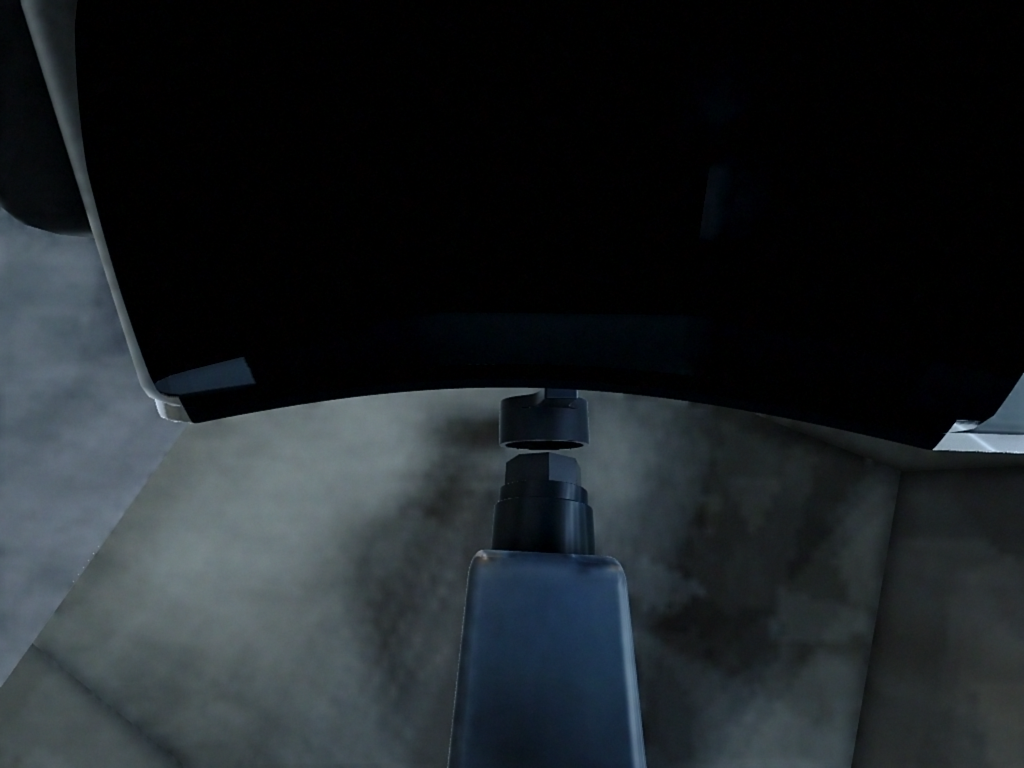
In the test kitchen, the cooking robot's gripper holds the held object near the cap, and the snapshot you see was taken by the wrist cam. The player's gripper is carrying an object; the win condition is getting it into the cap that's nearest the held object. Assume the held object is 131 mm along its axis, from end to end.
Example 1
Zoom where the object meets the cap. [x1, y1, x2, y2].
[340, 288, 820, 768]
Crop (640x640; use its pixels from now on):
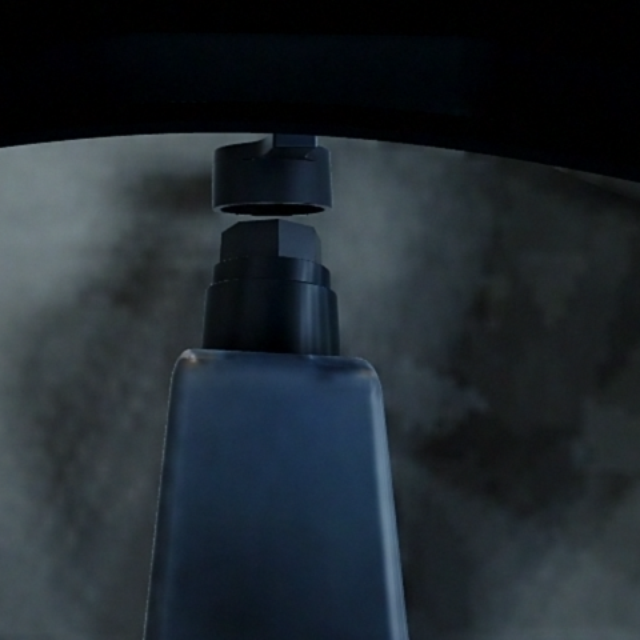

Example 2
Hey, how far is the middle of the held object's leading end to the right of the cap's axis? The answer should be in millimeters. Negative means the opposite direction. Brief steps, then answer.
Leading end at [271, 236], cap at [272, 210]
Gap along the axis ≈ 6.4 mm
Pushed straight in, it lands at [270, 211]
Its miss has a component of 1.2 px to the left
Scale that way ≈ 3.94 px/mm
Offset = 1.2 / 3.94 = 0.3 mm
Answer: -0.3

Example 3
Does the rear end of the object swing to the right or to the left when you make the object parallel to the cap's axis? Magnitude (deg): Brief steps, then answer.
Leading end at [271, 236]
50 mm back along its center line: [269, 485]
If it were straight, that would be at [274, 467]
The difference has a component of 4.9 px to the left
At about 4.82 px/mm, that's 4.9 / 4.82 = 1.0 mm
Its rear end leans asin(1.0 / 50) = 1° that way, so its leading end points to the right
Answer: Right, 1°

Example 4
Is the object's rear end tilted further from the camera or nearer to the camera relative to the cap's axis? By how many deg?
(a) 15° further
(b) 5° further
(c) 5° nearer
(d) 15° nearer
d

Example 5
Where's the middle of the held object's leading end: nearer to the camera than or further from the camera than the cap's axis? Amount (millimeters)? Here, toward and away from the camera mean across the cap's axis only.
Hard to tell from this view: probably between 6.0 mm nearer and 6.0 mm further. I'd look again from closer, or from another side.

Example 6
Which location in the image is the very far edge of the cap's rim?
[272, 215]

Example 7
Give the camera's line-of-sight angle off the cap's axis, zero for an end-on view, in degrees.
83°

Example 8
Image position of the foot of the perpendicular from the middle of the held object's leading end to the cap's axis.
[272, 236]
